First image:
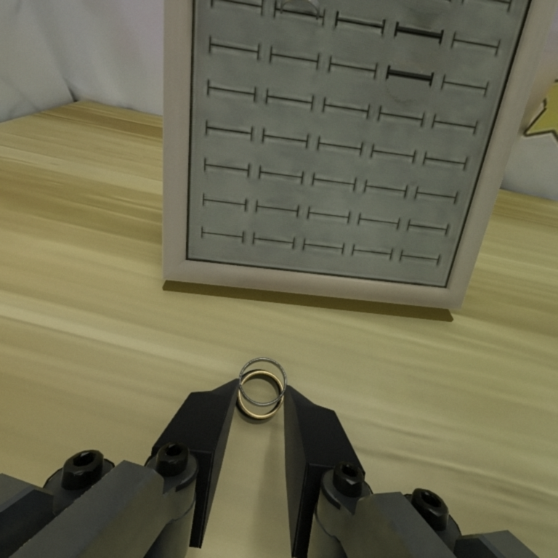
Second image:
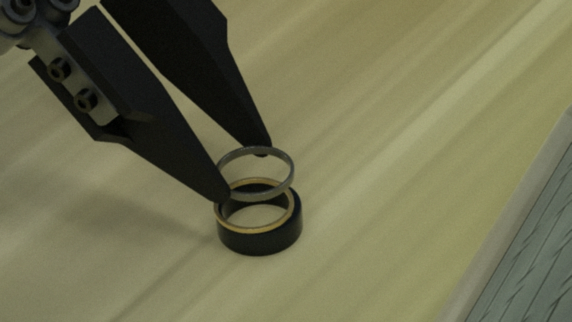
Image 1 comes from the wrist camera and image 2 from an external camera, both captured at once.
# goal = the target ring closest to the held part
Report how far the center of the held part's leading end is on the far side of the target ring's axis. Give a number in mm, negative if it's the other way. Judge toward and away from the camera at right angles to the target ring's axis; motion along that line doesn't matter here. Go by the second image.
0
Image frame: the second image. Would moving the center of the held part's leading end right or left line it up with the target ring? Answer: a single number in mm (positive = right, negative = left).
-1
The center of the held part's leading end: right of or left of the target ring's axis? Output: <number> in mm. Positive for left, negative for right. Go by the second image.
-1
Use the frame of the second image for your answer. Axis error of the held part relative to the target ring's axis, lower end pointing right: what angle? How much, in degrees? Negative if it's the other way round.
0
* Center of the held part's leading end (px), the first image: (262, 382)
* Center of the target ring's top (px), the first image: (261, 392)
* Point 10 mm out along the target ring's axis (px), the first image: (263, 383)
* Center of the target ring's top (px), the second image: (253, 202)
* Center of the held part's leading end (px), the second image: (254, 176)
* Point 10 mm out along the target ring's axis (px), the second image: (250, 172)
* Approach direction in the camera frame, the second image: [0.06, 0.78, 0.62]
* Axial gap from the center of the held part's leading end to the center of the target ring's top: 9 mm
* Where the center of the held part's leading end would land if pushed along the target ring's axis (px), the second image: (257, 202)
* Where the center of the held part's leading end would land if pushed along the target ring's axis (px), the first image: (260, 389)
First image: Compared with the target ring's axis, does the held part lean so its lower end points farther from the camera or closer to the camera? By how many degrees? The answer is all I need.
1° farther
